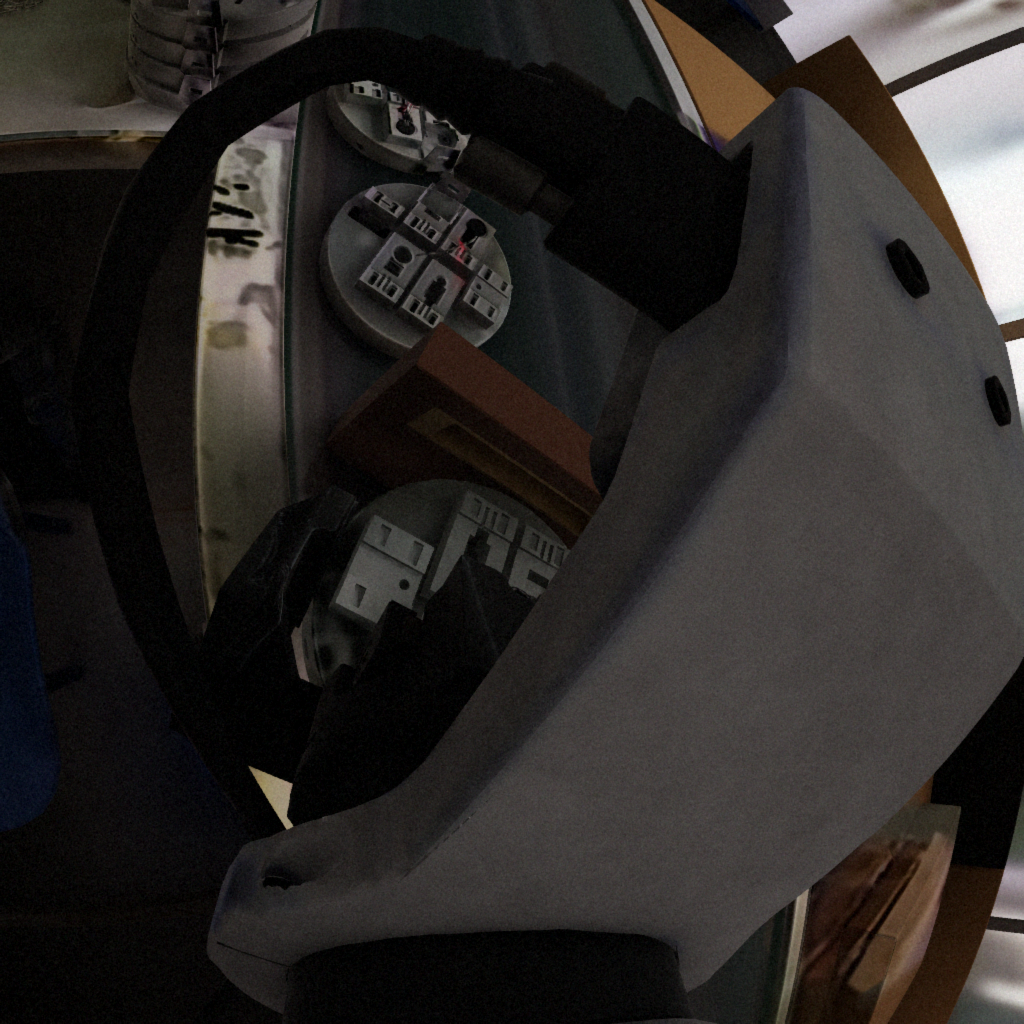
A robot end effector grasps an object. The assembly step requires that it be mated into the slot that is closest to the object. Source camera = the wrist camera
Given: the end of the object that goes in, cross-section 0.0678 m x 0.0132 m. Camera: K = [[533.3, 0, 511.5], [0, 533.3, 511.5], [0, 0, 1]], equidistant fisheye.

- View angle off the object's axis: 55.0°
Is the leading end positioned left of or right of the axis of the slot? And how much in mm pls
2 mm left
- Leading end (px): (508, 507)
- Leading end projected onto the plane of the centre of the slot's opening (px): (512, 497)
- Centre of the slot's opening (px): (523, 484)
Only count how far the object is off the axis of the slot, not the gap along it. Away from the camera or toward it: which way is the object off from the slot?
away
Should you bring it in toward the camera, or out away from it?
In toward the camera
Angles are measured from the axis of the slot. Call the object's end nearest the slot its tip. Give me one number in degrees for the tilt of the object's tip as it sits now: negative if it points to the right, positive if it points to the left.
+3.5°
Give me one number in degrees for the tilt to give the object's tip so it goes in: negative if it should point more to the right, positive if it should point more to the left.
-3.5°
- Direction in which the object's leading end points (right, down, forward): [0.24, -0.79, 0.57]
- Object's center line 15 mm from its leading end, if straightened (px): (494, 543)
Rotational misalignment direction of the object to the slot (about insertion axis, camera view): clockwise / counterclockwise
counterclockwise
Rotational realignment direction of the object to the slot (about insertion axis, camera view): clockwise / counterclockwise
clockwise
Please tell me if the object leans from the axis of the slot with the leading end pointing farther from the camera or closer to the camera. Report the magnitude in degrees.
13.7° farther
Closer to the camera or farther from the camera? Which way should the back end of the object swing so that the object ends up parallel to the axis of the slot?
Farther
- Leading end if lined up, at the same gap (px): (519, 494)
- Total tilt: 14.1°
